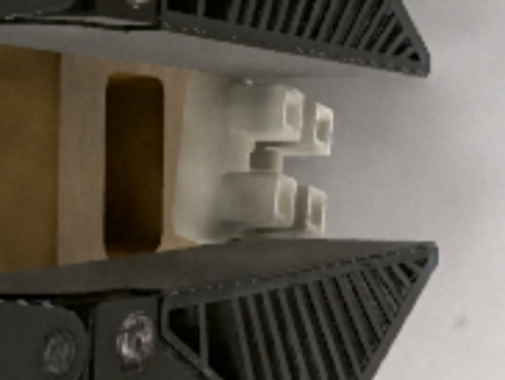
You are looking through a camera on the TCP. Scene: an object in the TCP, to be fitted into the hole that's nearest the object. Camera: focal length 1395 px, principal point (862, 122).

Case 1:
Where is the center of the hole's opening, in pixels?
(135, 164)

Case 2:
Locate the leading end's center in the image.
(204, 163)

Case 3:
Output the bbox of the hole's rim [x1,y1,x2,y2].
[102, 70, 164, 261]

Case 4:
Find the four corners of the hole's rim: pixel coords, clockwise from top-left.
(105, 70), (164, 78), (162, 250), (102, 261)

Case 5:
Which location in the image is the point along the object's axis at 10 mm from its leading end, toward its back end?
(276, 163)

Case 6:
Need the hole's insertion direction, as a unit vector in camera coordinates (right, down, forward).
[-0.99, -0.01, -0.11]

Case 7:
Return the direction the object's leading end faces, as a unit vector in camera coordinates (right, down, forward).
[-1.00, 0.01, 0.02]

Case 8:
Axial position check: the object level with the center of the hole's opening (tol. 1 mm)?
No

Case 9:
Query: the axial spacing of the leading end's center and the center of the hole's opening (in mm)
10.2

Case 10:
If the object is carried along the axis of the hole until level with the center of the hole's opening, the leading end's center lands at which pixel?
(126, 163)

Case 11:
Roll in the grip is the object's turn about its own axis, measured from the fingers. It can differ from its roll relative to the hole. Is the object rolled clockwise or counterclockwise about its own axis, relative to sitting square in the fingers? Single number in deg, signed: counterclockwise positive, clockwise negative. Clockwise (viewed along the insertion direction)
-11.1

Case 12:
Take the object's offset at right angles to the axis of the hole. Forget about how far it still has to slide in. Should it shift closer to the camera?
No

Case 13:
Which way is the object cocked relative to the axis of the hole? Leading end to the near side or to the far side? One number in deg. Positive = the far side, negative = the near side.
7.6

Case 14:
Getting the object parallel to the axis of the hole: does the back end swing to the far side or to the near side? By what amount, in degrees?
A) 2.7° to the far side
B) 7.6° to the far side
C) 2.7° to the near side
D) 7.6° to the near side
B

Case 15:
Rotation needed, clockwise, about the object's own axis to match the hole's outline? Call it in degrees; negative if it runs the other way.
-11.5

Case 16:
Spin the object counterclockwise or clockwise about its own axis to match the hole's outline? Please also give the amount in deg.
11.5° counterclockwise

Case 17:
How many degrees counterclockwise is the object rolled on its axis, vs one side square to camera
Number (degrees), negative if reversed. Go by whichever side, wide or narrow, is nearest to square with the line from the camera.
-11.1

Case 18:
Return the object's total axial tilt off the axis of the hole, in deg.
7.6
